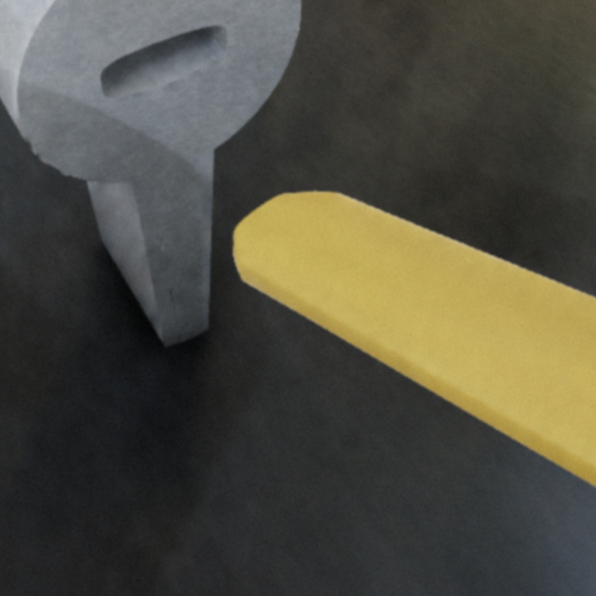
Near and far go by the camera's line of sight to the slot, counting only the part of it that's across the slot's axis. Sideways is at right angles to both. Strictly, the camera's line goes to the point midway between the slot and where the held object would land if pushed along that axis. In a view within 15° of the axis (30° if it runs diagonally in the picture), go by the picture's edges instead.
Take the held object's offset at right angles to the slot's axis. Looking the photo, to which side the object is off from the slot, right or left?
Left
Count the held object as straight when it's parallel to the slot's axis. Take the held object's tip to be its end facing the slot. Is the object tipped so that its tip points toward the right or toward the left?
Its tip points toward the left.
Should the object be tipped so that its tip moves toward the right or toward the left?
Its tip should move toward the right.
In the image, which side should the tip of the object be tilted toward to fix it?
Right
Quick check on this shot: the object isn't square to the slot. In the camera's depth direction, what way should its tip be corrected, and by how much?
Toward the camera, 10°
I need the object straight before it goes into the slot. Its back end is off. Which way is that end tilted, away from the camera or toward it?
Toward the camera.
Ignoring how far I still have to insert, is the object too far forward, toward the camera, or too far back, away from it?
It's too far back.
